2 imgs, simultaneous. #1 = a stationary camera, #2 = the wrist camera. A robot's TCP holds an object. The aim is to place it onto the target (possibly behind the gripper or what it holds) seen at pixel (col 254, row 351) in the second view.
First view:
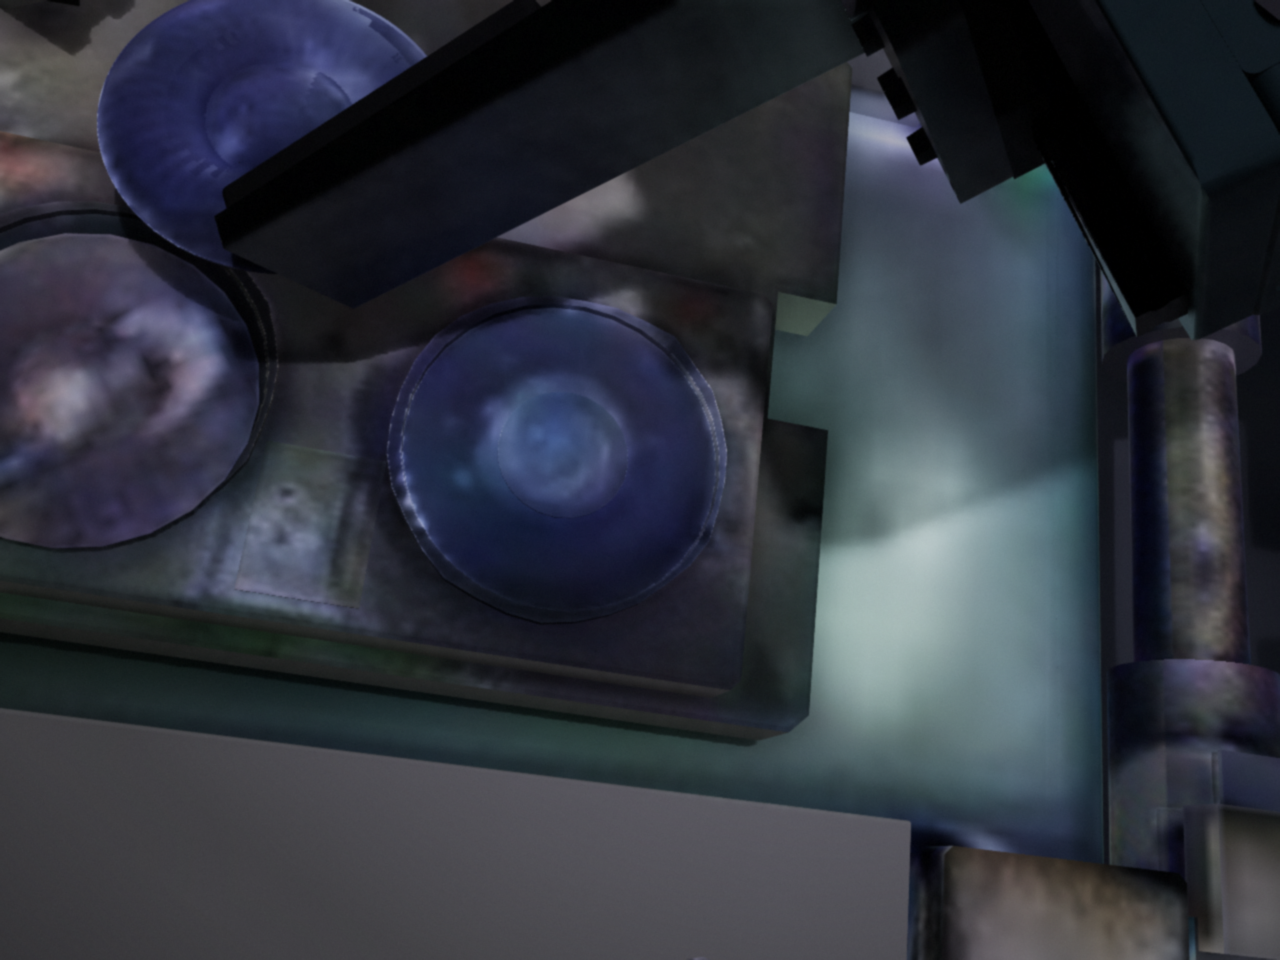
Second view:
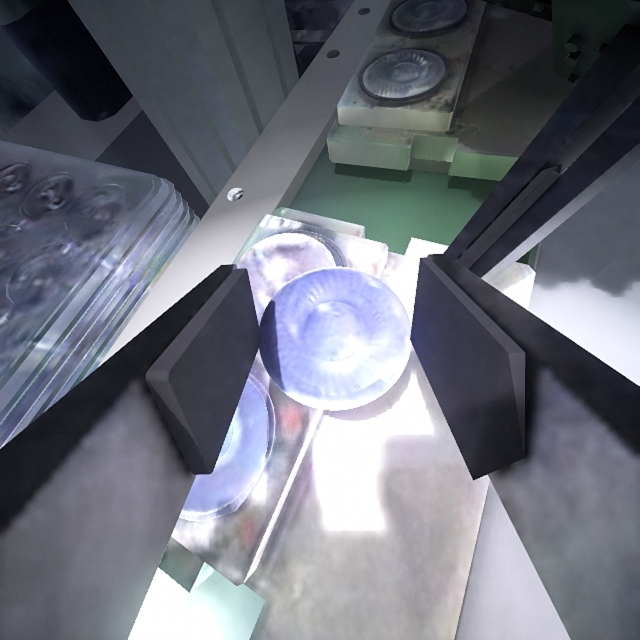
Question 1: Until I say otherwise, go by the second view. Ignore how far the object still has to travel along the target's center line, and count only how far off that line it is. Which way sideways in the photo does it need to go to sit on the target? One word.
left
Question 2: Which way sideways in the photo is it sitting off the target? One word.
right
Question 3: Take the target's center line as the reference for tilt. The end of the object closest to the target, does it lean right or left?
It leans left.
